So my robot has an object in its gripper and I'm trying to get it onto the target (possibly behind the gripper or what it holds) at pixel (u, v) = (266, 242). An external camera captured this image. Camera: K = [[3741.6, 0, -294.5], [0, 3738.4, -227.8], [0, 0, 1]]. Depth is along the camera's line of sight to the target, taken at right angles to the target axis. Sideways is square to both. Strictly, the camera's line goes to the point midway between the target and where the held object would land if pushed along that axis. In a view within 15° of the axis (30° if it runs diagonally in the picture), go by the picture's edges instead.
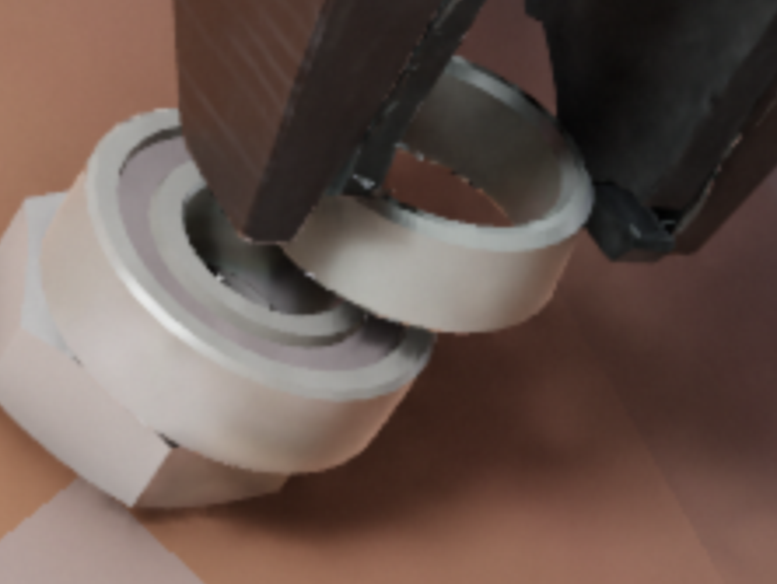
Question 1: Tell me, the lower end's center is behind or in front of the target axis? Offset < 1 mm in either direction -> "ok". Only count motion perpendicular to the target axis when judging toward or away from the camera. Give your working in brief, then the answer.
Lower end at [401, 231], target at [266, 242]
Gap along the axis ≈ 2.7 mm
Pushed straight on, it lands at [379, 264]
Its miss has a component of 42.7 px away from the viewer
Scale that way ≈ 10.71 px/mm
Offset = 42.7 / 10.71 = 4.0 mm
=> behind

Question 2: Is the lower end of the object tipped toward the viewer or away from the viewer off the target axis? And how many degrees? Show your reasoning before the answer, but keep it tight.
If it were straight, the object would be seen about 54° from end-on
It's seen about 55° from end-on
Its upper end leans 55 - 54 = 1° away from the viewer, so its lower end points toward the viewer
=> toward, 1 degree

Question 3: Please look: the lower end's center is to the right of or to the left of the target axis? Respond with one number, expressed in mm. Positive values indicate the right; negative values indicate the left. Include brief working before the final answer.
Lower end at [401, 231], target at [266, 242]
Gap along the axis ≈ 2.7 mm
Pushed straight on, it lands at [379, 264]
Its miss has a component of 106.3 px to the right
Scale that way ≈ 18.3 px/mm
Offset = 106.3 / 18.3 = 5.8 mm
=> +5.8
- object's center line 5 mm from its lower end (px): [430, 163]
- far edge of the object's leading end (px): [447, 157]
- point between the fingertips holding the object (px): [440, 176]
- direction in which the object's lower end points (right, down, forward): [-0.23, 0.82, 0.52]
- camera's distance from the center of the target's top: 21.2 cm
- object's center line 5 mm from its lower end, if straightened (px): [441, 170]
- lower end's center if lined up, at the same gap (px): [288, 209]
